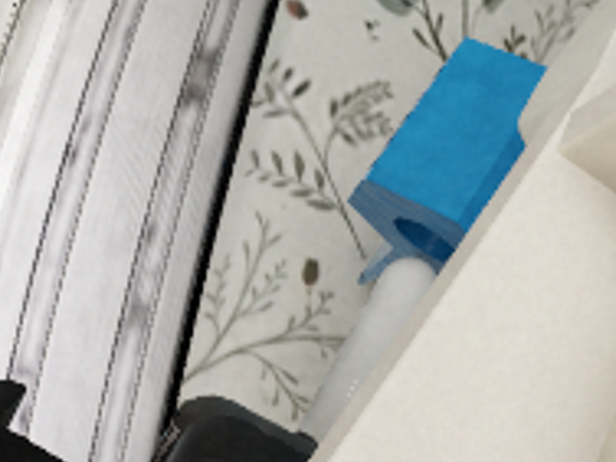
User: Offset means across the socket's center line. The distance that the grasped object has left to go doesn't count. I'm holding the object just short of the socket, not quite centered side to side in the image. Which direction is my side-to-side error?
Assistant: Rightward.
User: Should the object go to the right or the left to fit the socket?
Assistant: It should go to the left.
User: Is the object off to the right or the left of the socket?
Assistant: It's off to the right.
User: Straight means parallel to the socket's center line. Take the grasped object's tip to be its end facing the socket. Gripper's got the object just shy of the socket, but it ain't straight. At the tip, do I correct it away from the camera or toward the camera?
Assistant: Toward
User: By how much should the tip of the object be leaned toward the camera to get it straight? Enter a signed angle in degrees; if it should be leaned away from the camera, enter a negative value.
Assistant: 6°
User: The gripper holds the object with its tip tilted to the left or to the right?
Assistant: The tip is tilted to the left.
